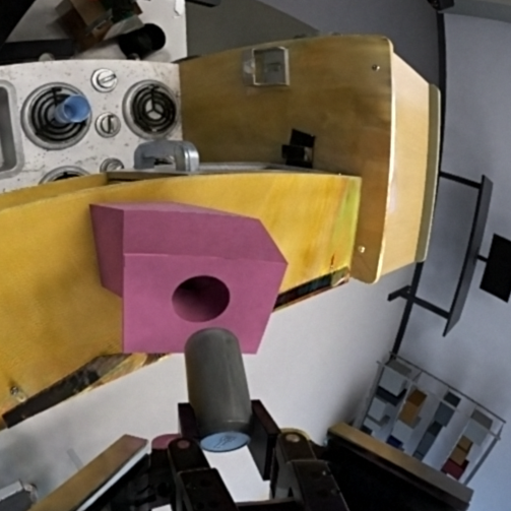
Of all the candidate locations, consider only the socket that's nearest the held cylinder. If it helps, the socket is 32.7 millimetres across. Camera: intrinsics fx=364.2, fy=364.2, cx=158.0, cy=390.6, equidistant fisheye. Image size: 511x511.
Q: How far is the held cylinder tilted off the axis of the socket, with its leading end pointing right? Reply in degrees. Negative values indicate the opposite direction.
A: 3.8
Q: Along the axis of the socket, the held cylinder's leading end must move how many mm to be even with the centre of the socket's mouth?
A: 27 mm
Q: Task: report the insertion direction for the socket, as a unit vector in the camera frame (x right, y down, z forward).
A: [-0.07, -0.78, 0.62]
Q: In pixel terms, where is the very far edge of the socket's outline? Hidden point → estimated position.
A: (206, 321)
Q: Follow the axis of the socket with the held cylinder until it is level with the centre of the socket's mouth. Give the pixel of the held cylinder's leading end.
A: (203, 310)
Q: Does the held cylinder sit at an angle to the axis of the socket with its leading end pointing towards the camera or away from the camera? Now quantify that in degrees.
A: towards, 6.0°
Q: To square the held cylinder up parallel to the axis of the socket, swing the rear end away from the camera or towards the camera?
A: towards
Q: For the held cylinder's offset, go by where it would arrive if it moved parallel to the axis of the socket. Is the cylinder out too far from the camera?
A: Yes
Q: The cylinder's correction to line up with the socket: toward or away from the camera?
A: Toward
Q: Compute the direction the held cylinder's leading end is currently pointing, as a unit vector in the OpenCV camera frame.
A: [-0.03, -0.85, 0.52]
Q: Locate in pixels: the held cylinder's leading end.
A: (211, 344)
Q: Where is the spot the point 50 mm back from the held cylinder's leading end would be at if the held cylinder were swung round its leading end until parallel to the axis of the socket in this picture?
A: (229, 426)
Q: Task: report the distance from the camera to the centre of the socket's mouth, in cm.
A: 20.2 cm
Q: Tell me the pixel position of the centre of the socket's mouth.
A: (200, 300)
